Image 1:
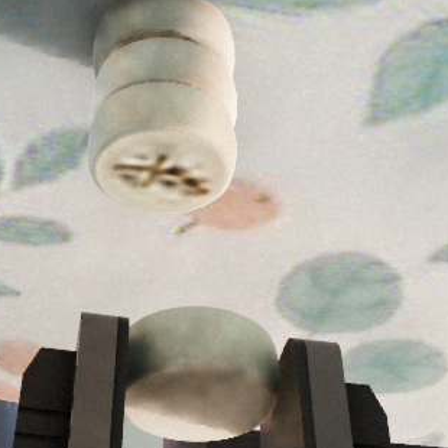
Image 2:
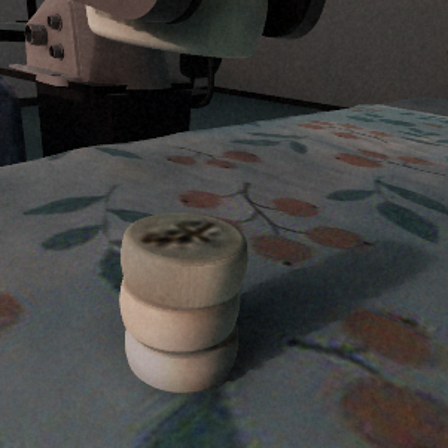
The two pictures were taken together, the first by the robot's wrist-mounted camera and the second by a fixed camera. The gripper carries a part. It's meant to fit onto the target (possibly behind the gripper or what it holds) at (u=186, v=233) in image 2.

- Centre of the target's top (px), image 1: x=160, y=174
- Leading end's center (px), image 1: x=196, y=348
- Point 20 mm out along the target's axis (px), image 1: x=155, y=277
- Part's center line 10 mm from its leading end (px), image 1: x=195, y=405
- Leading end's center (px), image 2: x=173, y=44
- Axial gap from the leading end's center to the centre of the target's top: 32 mm
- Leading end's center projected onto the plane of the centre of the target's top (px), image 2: x=166, y=245
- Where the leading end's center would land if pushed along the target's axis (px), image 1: x=201, y=177
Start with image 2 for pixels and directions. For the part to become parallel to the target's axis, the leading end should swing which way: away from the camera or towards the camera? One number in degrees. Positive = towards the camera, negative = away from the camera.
2.8
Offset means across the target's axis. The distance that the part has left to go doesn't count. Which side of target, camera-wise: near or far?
Near.
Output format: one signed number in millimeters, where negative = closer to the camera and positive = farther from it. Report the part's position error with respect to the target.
-6
